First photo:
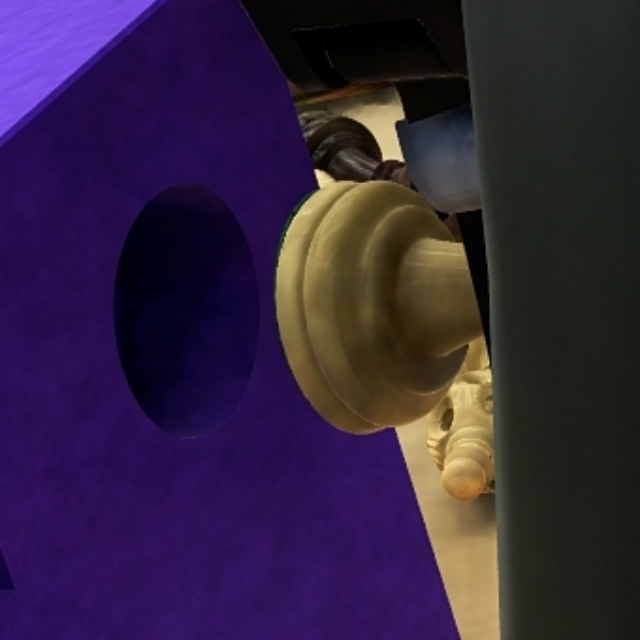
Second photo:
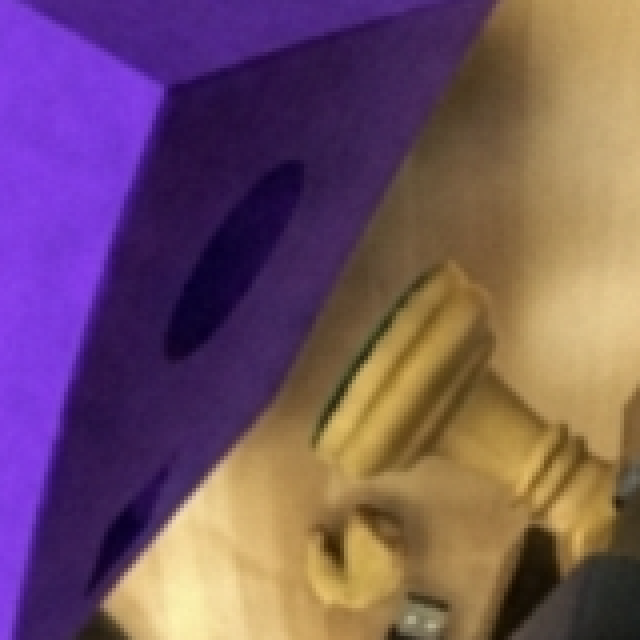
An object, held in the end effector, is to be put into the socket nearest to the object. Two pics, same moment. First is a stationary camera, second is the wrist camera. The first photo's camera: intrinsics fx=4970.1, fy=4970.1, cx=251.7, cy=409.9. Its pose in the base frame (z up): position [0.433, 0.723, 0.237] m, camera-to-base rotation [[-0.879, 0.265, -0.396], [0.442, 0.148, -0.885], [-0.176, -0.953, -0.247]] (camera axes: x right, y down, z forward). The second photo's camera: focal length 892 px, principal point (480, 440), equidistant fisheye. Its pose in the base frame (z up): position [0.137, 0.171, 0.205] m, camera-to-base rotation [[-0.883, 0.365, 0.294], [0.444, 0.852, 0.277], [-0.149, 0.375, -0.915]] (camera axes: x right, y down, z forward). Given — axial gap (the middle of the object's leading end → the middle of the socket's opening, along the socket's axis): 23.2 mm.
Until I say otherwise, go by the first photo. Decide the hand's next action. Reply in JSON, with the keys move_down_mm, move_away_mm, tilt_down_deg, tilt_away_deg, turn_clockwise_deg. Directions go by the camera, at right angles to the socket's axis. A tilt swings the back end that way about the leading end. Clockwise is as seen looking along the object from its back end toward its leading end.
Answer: {"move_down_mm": -0.2, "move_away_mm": 0.0, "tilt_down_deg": 5, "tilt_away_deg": 1, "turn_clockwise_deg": 0}
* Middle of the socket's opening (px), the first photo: (188, 310)
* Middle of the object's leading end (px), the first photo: (343, 308)
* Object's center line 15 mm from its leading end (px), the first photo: (446, 295)
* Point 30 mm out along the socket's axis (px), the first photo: (390, 305)
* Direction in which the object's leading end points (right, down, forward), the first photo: [-0.81, 0.09, 0.57]
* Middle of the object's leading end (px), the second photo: (379, 355)
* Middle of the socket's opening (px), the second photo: (235, 262)
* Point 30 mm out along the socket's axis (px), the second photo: (422, 384)
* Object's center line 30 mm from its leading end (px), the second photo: (566, 486)
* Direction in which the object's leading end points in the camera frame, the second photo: [-0.82, -0.57, -0.01]
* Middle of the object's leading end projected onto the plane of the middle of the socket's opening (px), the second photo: (236, 262)
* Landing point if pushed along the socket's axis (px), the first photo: (188, 311)

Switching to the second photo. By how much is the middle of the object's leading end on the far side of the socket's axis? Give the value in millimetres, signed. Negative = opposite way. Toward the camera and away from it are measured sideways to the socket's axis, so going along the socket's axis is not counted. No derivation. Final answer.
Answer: 0.2
